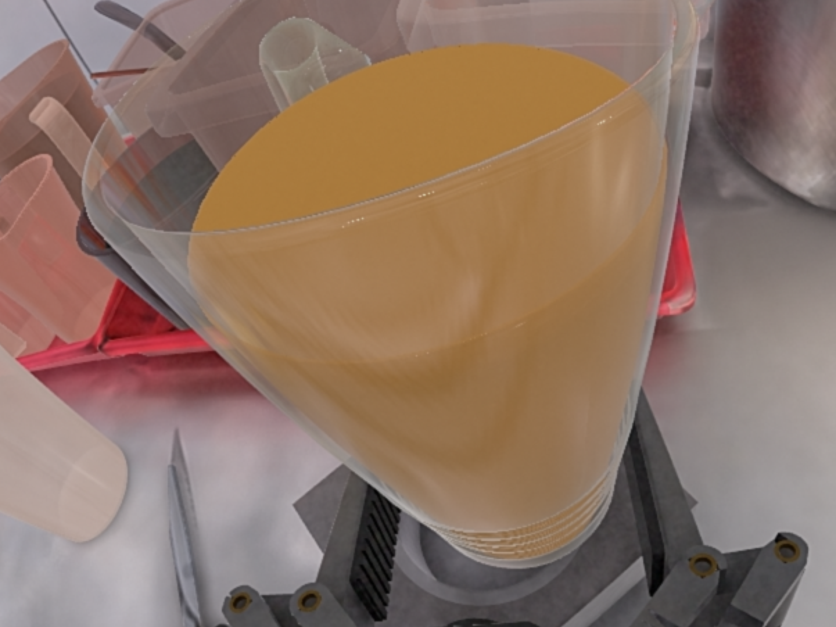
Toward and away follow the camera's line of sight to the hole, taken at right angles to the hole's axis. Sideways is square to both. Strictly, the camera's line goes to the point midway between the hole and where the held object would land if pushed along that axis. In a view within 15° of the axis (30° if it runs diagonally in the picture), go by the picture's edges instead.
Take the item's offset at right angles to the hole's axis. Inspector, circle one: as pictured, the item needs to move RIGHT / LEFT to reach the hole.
Left
